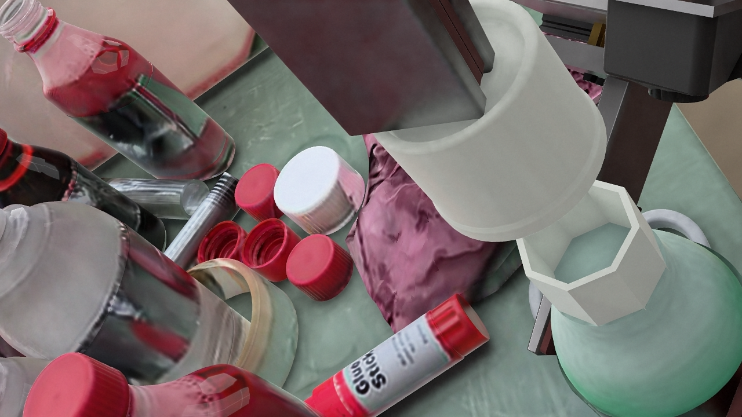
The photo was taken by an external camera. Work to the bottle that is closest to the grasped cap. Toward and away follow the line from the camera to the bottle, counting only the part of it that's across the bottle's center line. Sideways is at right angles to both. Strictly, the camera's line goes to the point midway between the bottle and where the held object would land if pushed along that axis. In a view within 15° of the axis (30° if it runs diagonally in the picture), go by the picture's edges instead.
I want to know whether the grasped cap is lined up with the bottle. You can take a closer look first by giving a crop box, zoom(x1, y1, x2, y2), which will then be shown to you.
zoom(392, 30, 742, 380)
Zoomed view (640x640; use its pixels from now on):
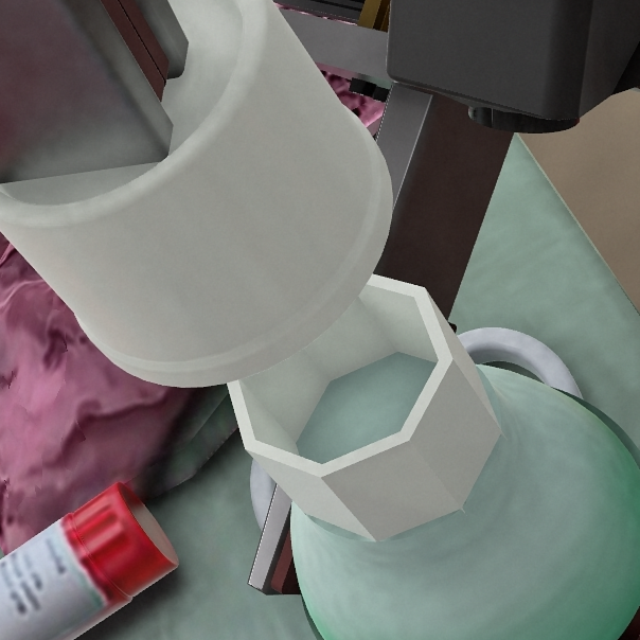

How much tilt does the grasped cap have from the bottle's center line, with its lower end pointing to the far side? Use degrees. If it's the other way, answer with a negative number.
-1.5

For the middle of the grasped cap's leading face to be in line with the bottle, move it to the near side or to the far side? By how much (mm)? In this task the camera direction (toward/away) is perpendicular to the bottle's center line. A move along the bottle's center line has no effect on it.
6 mm to the far side

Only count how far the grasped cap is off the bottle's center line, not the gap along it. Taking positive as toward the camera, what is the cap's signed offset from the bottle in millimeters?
+6 mm

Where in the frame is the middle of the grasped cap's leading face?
x=235, y=247

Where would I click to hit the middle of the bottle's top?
x=333, y=368

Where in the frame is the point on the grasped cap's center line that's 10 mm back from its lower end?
x=186, y=185

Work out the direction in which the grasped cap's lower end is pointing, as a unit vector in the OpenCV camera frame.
[0.54, 0.51, 0.67]

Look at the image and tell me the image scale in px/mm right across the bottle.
9.3

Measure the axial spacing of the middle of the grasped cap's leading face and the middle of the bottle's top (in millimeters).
32

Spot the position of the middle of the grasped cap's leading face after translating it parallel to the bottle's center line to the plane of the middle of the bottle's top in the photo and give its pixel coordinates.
x=359, y=405

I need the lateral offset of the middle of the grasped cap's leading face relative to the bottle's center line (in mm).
6
